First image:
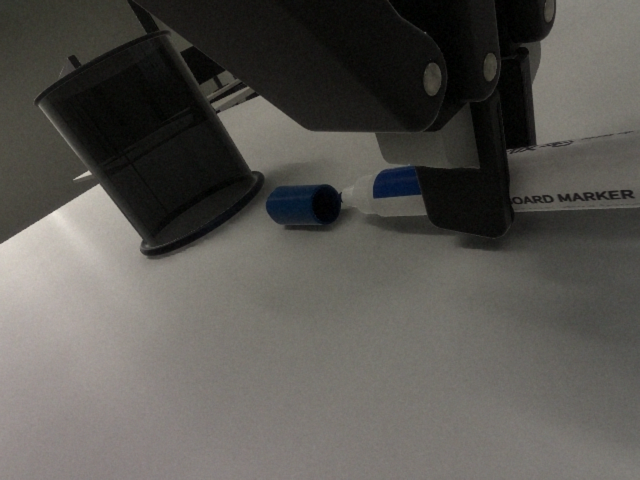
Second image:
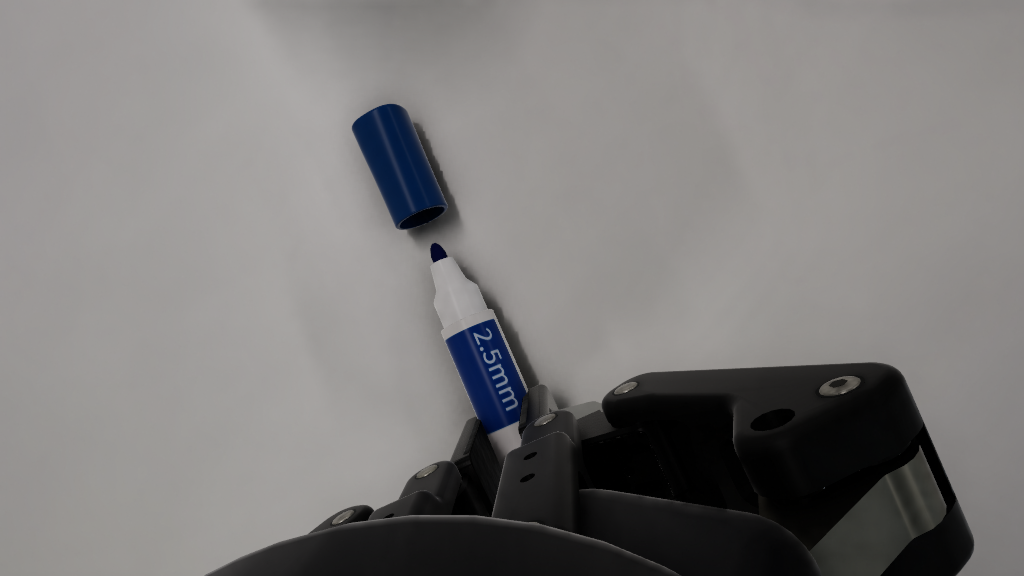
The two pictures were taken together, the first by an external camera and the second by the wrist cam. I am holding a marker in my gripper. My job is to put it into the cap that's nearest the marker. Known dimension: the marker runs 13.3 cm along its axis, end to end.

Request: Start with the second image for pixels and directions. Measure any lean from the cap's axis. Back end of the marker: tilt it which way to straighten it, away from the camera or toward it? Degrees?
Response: Away from the camera, 2°
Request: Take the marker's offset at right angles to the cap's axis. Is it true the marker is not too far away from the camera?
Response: Yes
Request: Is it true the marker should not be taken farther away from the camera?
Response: No
